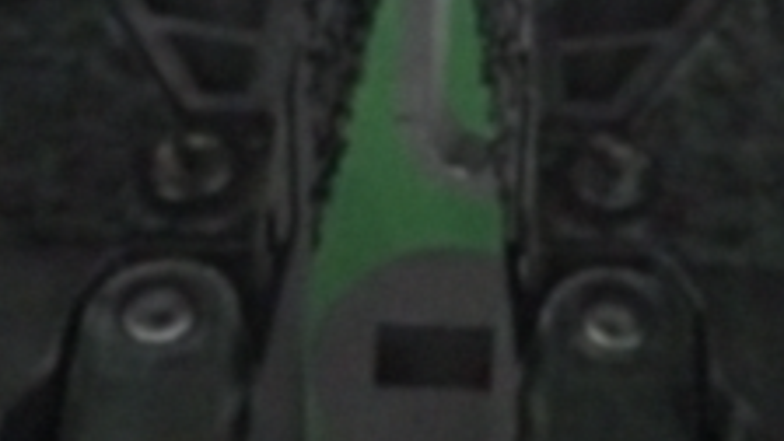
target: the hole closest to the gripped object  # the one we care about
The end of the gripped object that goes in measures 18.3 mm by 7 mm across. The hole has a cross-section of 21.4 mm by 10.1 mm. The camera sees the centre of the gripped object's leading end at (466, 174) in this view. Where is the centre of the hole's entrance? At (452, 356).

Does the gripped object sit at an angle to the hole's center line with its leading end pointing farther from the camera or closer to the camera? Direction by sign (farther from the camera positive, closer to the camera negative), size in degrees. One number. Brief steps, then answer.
If it were straight, the gripped object would be seen about 42° from end-on
It's seen about 42° from end-on
Its back end leans 42 - 42 = 0°
So: 0

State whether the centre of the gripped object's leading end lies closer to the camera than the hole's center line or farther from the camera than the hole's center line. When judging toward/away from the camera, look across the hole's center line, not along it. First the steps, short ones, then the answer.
Leading end at (466, 174), hole at (452, 356)
Gap along the axis ≈ 32.2 mm
Pushed straight in, it lands at (451, 334)
Its miss has a component of 22.4 px farther from the camera
Scale that way ≈ 6.23 px/mm
Offset = 22.4 / 6.23 = 3.6 mm
So: farther

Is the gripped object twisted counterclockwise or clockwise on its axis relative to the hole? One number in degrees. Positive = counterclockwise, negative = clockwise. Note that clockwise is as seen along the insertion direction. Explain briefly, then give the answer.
Across its leading end, its midline runs from (430, 159) to (503, 189)
Matched to the hole, that would run from (425, 172) to (507, 176)
So it's rolled about 25° clockwise
So: -25
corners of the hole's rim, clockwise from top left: (375, 322), (530, 328), (531, 392), (370, 386)
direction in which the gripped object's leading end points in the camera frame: [-0.09, 0.80, 0.59]
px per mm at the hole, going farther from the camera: 6.3
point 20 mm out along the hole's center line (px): (461, 261)
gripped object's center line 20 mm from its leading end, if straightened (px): (477, 57)
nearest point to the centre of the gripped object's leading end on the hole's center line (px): (467, 196)
